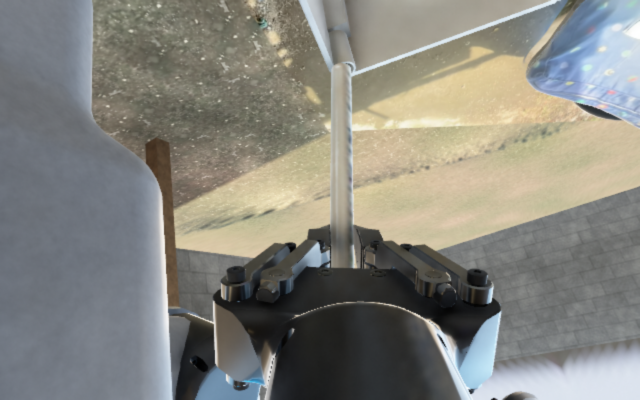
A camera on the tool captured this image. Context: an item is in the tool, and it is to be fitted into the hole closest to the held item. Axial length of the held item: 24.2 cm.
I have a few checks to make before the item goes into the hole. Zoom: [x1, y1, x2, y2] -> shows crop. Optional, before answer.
[290, 50, 390, 150]
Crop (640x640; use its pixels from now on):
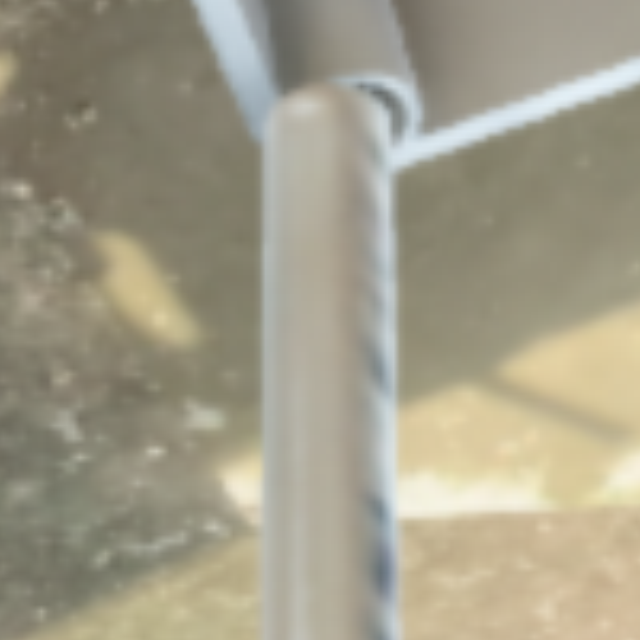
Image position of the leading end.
[327, 125]
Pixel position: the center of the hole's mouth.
[343, 131]
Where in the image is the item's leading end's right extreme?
[390, 116]
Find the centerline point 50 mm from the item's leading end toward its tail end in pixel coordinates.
[329, 510]
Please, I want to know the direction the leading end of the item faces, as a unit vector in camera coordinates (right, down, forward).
[0.02, -0.93, 0.36]
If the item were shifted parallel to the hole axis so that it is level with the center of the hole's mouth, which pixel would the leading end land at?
[320, 101]
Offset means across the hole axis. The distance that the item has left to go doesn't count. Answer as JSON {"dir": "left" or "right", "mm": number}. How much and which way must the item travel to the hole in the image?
{"dir": "right", "mm": 2}
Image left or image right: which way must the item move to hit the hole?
Image right
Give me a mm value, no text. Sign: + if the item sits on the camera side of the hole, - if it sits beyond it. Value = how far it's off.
6
